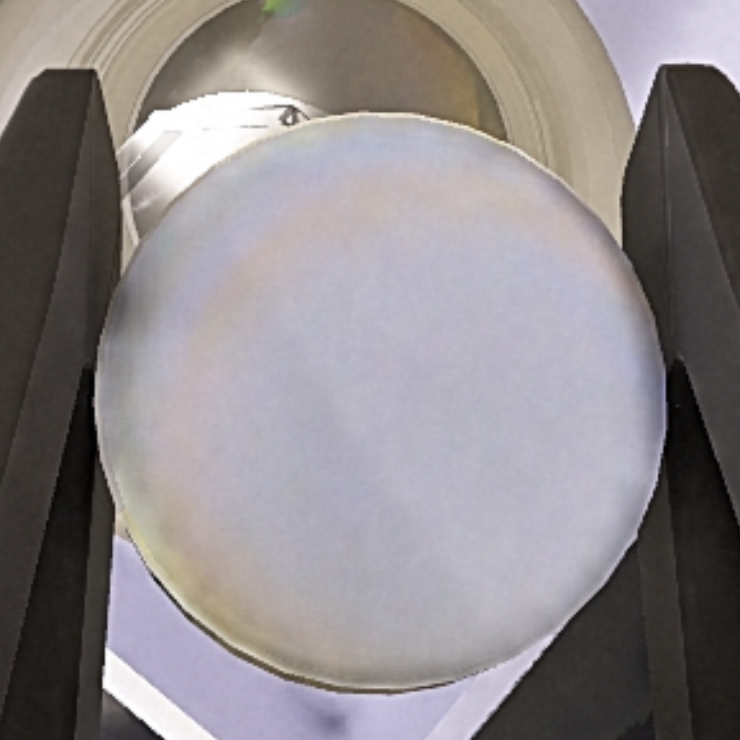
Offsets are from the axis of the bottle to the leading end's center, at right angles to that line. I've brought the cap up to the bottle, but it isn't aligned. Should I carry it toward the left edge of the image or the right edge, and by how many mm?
The left edge, 10 mm

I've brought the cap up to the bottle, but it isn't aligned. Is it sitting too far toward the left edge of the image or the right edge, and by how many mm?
The right edge, 10 mm

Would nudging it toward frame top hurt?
No

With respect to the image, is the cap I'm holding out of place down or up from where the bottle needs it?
down

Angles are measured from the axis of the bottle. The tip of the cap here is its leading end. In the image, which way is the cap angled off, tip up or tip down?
Tip down

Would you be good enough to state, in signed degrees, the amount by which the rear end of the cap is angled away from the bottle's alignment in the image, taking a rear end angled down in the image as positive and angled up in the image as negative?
-15°
